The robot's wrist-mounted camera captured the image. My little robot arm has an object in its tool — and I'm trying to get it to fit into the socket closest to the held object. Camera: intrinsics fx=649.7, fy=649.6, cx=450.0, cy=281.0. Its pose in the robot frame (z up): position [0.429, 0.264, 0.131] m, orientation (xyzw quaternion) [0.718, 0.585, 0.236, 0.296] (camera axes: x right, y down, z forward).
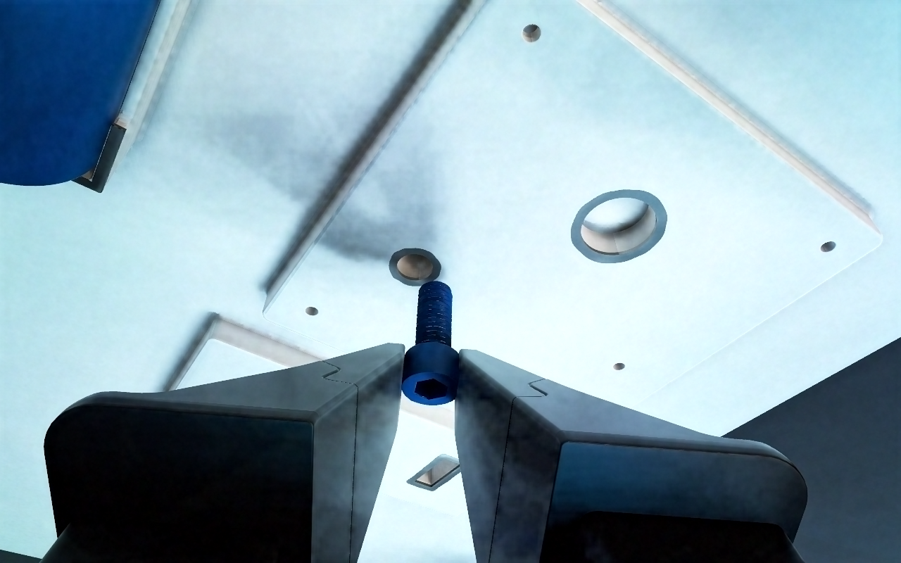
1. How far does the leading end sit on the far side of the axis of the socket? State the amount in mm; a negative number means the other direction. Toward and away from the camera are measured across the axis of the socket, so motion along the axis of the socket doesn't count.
2.9
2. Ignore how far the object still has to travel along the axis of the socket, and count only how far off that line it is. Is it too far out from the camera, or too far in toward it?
Too far out from the camera, 2.9 mm.
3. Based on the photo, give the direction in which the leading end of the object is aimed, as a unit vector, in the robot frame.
[-0.04, 0.02, -1.00]
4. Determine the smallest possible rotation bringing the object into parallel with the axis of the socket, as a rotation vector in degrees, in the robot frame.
[-1, -2, 0]
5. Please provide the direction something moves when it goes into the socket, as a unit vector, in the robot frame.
[0.00, 0.00, -1.00]
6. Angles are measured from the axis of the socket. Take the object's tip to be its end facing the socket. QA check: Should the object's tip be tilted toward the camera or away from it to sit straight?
The tip should be tilted 2° away from the camera.
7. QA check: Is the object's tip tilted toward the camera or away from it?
The tip is tilted 2° toward the camera.
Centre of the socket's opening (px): (414, 267)
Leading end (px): (435, 292)
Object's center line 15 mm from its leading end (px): (433, 341)
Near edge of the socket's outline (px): (415, 254)
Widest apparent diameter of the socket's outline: 36 px
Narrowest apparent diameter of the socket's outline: 26 px
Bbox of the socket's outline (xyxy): [396, 254, 432, 280]
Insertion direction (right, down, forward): [0.01, -0.70, 0.71]
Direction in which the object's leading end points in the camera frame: [0.02, -0.73, 0.68]
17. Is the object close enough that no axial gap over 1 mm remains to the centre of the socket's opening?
No
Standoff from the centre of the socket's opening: 5.3 mm
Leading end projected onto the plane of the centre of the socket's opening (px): (436, 277)
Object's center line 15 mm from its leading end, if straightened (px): (434, 339)
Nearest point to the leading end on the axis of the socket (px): (413, 282)
